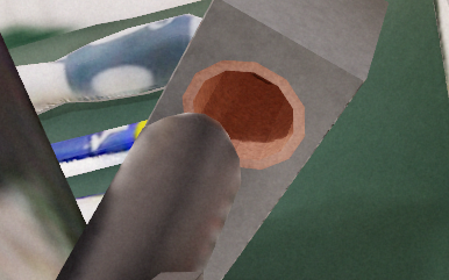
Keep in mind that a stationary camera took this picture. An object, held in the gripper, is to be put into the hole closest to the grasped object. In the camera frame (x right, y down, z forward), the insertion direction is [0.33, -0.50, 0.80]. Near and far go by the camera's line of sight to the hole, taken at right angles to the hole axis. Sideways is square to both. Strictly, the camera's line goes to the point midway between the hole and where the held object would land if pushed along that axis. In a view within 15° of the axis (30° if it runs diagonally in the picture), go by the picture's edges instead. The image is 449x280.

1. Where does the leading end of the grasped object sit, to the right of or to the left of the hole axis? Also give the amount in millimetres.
Left, 6.4 mm
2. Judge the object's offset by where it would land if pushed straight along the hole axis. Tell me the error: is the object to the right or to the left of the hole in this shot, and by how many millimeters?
To the left, 6.4 millimeters
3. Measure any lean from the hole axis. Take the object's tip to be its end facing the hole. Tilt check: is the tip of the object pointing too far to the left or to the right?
left
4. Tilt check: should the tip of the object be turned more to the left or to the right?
right
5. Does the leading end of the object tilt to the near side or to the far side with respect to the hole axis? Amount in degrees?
Near side, 0.9 deg
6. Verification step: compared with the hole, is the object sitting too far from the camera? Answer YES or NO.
NO
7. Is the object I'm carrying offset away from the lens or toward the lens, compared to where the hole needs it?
It's offset toward the lens.
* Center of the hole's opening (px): (242, 116)
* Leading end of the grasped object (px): (198, 139)
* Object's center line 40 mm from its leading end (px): (138, 261)
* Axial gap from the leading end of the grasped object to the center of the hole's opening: 19.9 mm
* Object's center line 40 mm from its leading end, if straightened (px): (134, 256)
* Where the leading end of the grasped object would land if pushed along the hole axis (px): (223, 94)
